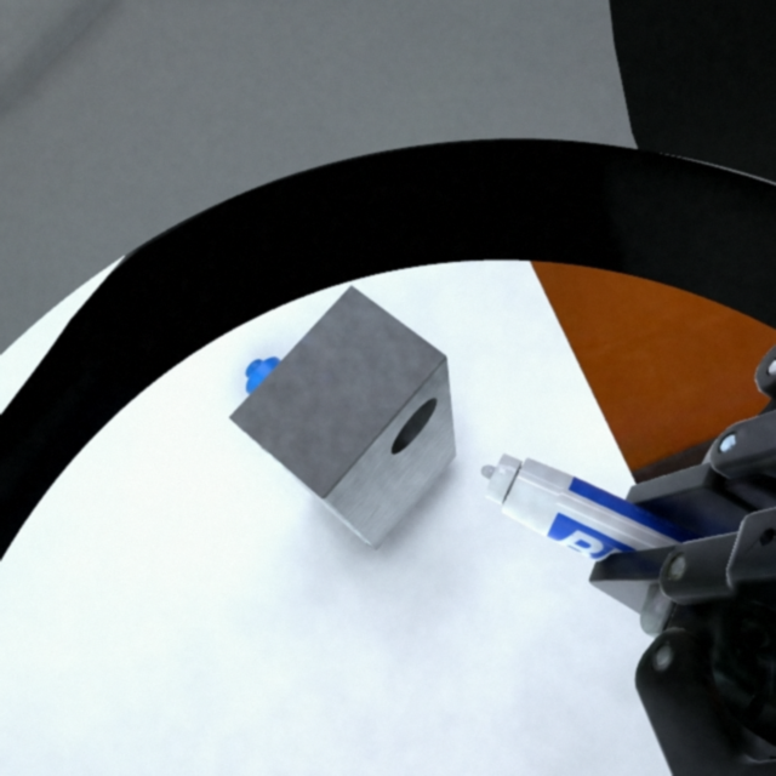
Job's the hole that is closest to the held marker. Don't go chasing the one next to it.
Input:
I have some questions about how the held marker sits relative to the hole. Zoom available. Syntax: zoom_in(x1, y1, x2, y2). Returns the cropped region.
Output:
zoom_in(270, 290, 680, 700)
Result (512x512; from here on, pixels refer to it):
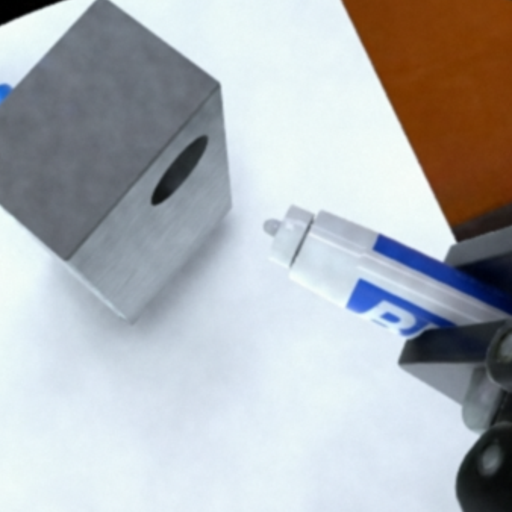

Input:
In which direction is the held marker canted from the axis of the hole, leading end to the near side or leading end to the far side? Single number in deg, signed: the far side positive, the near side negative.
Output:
-2

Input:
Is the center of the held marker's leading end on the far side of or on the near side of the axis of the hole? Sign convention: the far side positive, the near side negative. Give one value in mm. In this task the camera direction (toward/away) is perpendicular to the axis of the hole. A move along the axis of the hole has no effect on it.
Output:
7

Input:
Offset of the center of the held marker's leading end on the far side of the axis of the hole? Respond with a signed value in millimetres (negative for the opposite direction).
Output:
7

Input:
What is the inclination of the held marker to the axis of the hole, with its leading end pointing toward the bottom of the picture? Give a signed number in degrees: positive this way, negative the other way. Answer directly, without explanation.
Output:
13

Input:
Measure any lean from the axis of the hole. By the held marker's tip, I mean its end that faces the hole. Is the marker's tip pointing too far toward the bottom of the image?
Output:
Yes
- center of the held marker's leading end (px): (264, 223)
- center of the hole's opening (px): (180, 170)
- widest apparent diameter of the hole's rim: 88 px
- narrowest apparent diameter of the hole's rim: 21 px
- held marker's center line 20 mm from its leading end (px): (352, 265)
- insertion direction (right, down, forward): [-0.75, -0.59, 0.30]
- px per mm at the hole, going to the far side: 1.1
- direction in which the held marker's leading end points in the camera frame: [-0.88, -0.41, 0.26]
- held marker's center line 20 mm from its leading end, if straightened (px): (341, 284)
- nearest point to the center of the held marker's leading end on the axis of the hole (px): (253, 228)
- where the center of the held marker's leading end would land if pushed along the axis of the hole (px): (192, 167)
